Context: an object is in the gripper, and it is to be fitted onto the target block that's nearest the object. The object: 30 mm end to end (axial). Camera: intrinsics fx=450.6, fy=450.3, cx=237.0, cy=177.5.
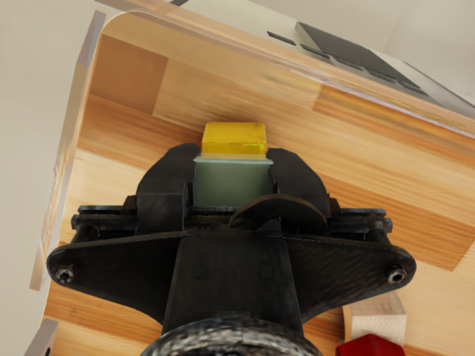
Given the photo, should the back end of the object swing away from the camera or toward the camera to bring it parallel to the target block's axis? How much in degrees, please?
away, 18 deg

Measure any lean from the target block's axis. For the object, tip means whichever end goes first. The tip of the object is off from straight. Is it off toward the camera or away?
away

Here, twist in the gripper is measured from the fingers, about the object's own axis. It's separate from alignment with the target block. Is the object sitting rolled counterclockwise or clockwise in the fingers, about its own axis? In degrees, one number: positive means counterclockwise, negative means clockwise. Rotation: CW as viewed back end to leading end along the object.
-1

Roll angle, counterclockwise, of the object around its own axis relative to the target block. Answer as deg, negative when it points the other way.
-1

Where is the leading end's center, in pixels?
(233, 187)

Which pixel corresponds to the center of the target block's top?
(233, 172)

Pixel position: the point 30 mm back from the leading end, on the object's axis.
(231, 199)

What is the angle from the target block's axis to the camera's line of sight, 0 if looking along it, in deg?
25 deg

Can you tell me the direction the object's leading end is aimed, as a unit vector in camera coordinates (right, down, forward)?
[0.01, -0.13, 0.99]

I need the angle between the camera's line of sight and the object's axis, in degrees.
9 deg

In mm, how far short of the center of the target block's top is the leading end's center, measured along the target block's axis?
14.8 mm

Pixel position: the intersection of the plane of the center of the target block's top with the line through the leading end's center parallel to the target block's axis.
(234, 173)
